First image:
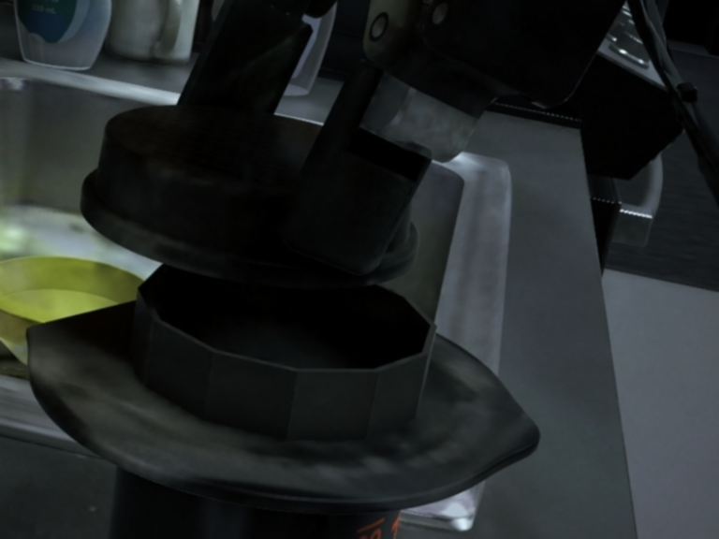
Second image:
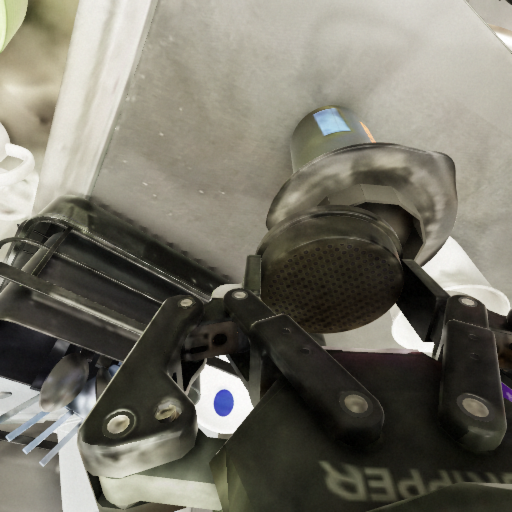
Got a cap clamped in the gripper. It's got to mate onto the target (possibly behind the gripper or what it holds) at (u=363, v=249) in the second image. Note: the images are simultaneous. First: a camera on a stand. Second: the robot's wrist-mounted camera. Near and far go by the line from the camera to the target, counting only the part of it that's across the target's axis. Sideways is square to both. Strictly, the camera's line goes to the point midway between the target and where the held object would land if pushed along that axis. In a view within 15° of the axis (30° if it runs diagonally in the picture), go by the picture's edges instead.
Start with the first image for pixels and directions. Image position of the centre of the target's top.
(290, 307)
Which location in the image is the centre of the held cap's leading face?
(251, 226)
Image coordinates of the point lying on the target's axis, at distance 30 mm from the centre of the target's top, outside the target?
(313, 171)
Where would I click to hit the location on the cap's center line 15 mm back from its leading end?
(261, 161)
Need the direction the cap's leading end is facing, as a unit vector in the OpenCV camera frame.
[-0.17, 0.93, 0.33]
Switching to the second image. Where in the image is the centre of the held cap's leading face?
(325, 265)
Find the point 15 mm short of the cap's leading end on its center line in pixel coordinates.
(329, 287)
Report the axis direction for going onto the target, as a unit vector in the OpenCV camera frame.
[0.02, -0.67, 0.74]
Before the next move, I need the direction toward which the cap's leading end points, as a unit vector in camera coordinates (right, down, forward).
[0.02, -0.67, 0.74]
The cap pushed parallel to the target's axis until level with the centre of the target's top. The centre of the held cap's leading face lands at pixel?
(322, 252)
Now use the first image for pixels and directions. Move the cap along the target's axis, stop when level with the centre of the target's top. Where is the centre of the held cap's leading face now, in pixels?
(244, 269)
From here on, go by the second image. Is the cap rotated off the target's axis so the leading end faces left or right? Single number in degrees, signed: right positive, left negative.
0
